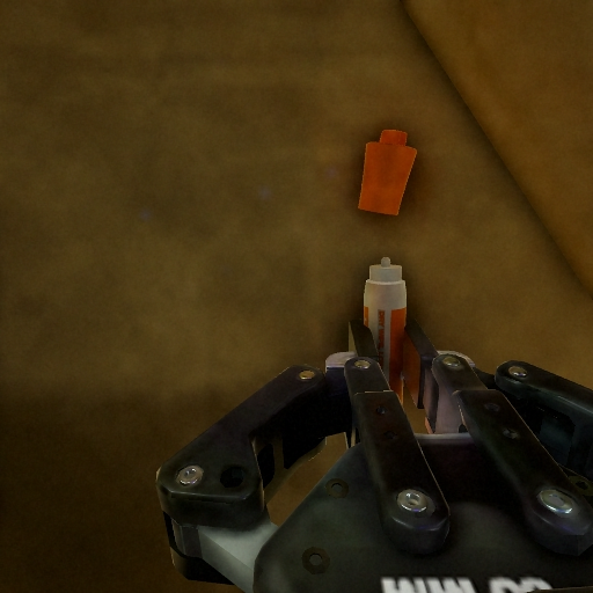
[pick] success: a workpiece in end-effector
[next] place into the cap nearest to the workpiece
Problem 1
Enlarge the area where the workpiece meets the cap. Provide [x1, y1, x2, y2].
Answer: [330, 170, 510, 350]
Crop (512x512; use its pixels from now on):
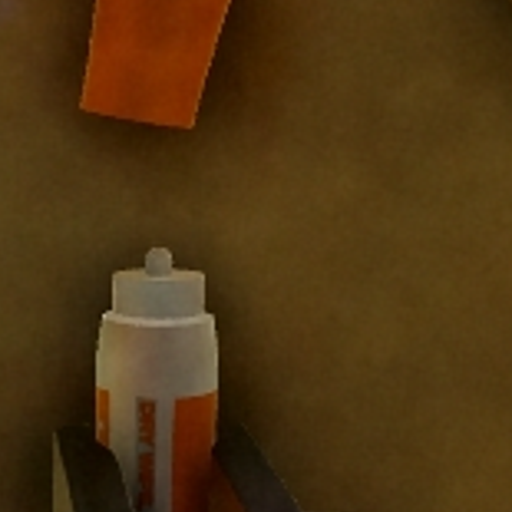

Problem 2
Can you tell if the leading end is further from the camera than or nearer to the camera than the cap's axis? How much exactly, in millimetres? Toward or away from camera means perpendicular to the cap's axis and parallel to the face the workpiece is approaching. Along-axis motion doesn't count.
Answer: Hard to tell from this view: probably between 11.0 mm nearer and 18.0 mm further. A closer look or another angle would help.

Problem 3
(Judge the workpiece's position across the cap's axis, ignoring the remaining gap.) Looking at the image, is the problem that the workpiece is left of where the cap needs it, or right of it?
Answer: It's right of it.

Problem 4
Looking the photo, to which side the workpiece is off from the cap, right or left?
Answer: Right

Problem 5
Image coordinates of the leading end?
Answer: (159, 247)

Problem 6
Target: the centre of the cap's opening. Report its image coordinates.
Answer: (136, 117)

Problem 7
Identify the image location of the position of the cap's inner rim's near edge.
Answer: (134, 120)

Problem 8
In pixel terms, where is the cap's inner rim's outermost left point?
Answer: (85, 108)

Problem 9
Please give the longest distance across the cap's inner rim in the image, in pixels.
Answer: 103

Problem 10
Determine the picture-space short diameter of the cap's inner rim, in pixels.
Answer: 6

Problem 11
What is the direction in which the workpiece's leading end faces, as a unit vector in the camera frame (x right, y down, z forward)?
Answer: [-0.03, -0.98, -0.22]

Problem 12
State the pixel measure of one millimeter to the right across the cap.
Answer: 7.4

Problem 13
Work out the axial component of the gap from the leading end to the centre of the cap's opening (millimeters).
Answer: 17.2

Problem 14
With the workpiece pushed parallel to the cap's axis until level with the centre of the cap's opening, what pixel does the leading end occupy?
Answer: (187, 125)

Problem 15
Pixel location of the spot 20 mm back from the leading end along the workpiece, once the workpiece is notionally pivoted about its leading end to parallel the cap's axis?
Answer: (128, 379)

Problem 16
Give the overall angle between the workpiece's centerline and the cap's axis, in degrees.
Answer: 12
